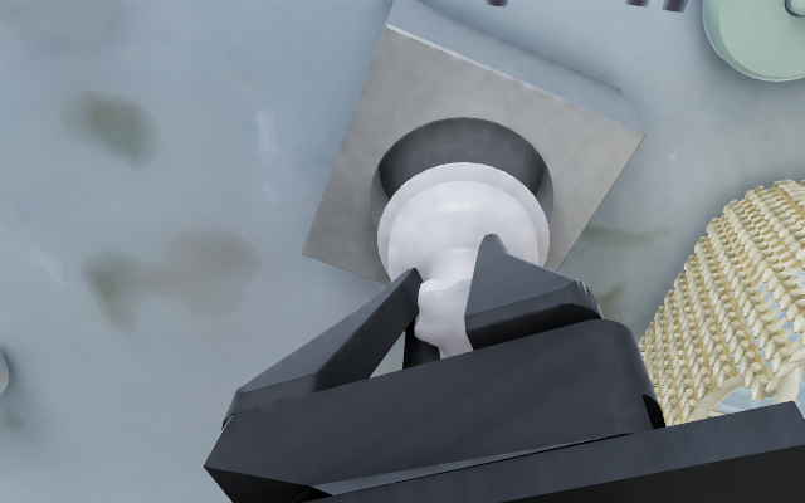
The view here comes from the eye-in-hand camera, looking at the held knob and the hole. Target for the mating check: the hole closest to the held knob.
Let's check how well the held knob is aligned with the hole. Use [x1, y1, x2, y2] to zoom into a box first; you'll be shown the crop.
[280, 10, 690, 420]
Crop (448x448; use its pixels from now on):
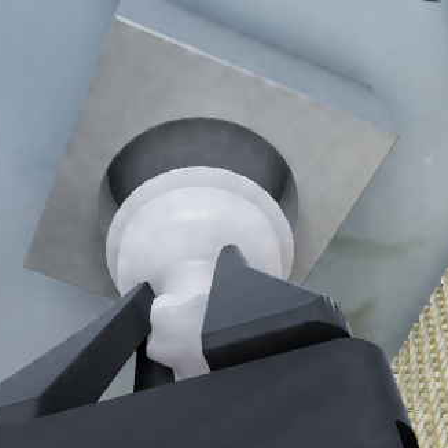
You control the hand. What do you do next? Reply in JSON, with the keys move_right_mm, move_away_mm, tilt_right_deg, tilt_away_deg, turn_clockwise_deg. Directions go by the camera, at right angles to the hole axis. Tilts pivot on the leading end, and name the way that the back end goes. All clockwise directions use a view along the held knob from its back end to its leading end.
{"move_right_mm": -0.5, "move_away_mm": -9.6, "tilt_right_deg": 0, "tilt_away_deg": 2, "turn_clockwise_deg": 0}
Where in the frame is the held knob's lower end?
[198, 250]
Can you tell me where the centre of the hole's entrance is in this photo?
[196, 212]
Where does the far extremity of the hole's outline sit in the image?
[197, 294]
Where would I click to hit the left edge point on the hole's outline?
[97, 213]
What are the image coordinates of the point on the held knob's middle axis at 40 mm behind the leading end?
[198, 334]
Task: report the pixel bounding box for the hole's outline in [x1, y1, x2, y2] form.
[98, 117, 298, 293]
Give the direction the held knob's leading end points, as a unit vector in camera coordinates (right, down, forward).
[0.08, -0.52, 0.85]
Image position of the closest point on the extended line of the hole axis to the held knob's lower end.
[196, 221]
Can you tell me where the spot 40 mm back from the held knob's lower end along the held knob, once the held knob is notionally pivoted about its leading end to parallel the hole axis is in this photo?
[199, 338]
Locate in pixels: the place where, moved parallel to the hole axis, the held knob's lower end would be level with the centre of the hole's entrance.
[198, 241]
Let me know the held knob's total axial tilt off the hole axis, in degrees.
2 deg
